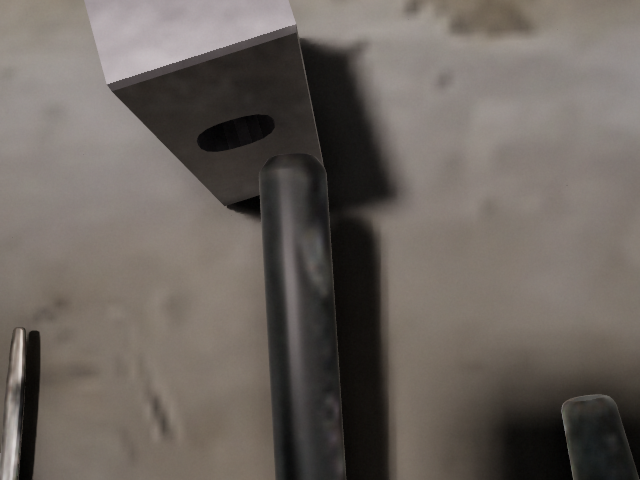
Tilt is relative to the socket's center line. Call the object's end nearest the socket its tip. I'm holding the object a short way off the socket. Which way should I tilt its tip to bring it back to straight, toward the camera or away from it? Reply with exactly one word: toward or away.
away
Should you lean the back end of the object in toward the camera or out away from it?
toward
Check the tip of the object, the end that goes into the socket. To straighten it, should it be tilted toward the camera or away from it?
Away from it
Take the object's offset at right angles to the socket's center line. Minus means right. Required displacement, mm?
5.9 mm
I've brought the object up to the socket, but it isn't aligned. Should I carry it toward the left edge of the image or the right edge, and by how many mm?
The left edge, 5.9 mm
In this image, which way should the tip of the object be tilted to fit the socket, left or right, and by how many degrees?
Left, 14 degrees
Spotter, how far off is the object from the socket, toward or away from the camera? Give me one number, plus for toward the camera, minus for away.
-2.4 mm
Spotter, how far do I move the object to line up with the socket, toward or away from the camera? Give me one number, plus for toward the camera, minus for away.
+2.4 mm
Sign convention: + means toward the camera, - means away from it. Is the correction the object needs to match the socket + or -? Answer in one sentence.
The correction is +.
